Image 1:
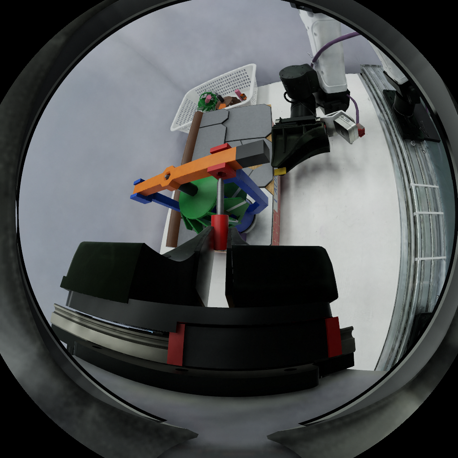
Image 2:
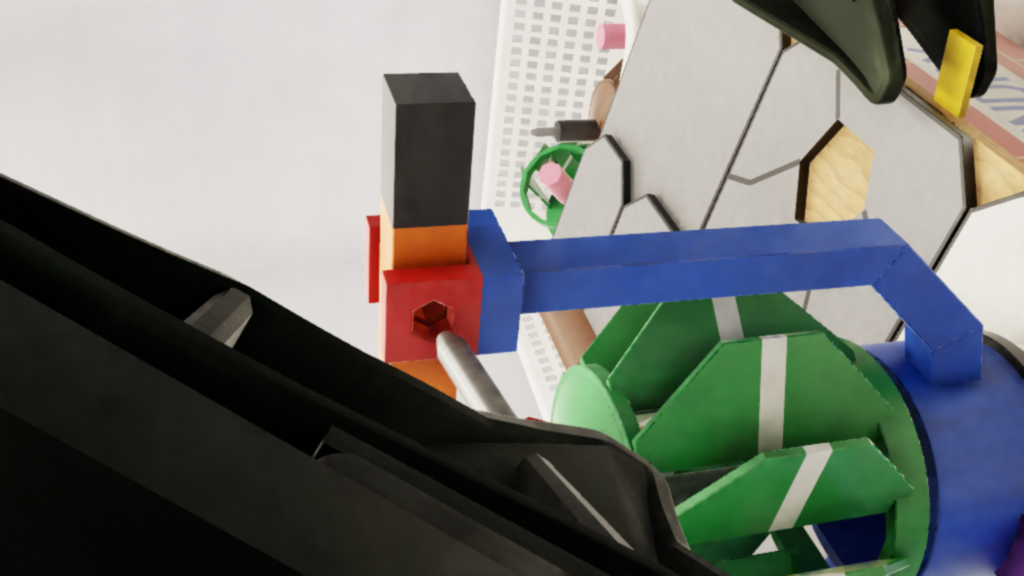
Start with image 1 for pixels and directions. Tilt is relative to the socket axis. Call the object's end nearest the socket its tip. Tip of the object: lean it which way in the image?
Right
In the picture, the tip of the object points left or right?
left
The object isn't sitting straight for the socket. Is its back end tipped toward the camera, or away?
Away
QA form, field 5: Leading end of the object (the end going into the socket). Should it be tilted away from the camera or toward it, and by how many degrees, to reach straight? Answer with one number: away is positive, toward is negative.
9.6°
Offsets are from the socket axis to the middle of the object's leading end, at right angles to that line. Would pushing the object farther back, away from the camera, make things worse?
Yes
